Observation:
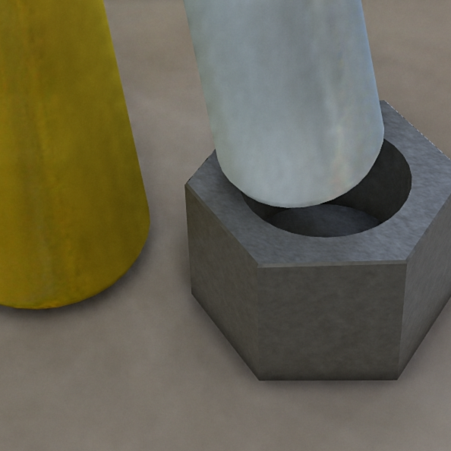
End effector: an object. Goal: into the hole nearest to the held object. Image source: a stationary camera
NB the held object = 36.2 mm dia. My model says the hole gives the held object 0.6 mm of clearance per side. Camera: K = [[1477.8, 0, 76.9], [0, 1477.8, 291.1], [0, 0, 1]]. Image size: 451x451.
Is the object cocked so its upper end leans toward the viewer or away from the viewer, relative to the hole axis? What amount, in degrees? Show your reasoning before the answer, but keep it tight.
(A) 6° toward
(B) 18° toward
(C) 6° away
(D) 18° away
Leading end at (301, 149)
30 mm back along its center line: (281, 50)
If it were straight, that would be at (302, 38)
The difference has a component of 9.7 px toward the viewer
At about 2.97 px/mm, that's 9.7 / 2.97 = 3.3 mm
Its upper end leans asin(3.3 / 30) = 6° that way, so its leading end points away from the viewer
So: A
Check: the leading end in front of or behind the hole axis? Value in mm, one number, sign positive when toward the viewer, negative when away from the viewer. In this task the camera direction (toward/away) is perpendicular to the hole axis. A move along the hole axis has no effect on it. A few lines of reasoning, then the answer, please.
Leading end at (301, 149), hole at (324, 177)
Gap along the axis ≈ 5.2 mm
Pushed straight in, it lands at (301, 167)
Its miss has a component of 10.0 px away from the viewer
Scale that way ≈ 3.02 px/mm
Offset = 10.0 / 3.02 = 3.3 mm
So: -3.3
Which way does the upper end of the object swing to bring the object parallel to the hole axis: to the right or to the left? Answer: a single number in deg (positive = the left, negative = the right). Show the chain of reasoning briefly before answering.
Leading end at (301, 149)
30 mm back along its center line: (281, 50)
If it were straight, that would be at (302, 38)
The difference has a component of 21.0 px to the left
At about 4.94 px/mm, that's 21.0 / 4.94 = 4.3 mm
Its upper end leans asin(4.3 / 30) = 8° that way, so its leading end points to the right
So: -8
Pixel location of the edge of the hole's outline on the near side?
(323, 237)
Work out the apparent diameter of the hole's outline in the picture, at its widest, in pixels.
173 px
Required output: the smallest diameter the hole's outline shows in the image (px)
114 px
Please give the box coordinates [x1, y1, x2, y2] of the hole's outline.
[239, 123, 411, 237]
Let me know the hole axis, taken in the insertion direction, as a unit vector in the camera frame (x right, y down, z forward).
[0.10, 0.69, 0.71]
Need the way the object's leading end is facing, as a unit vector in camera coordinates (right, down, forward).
[0.25, 0.61, 0.75]
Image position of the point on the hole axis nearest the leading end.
(325, 159)
